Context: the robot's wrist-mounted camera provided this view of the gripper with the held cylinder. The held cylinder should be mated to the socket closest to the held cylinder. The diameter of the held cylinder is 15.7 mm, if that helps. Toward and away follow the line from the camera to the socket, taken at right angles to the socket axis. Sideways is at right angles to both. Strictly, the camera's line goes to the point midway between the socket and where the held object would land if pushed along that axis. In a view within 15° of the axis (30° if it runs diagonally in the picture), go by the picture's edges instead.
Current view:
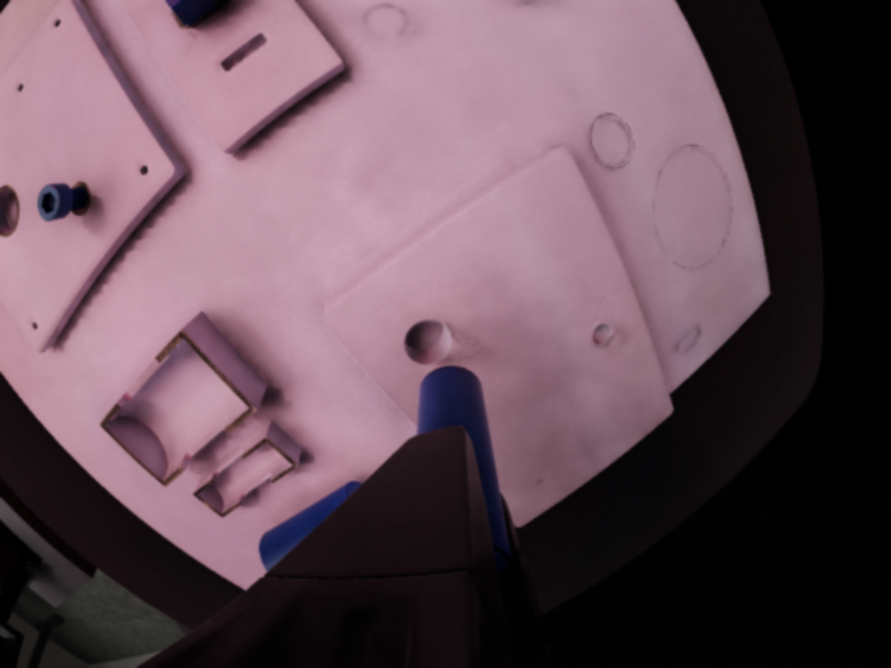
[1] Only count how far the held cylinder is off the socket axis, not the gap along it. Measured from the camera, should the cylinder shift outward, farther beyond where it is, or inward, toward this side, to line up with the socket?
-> Outward
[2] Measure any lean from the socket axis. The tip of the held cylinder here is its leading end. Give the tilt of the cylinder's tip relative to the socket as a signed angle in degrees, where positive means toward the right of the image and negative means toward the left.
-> +13°
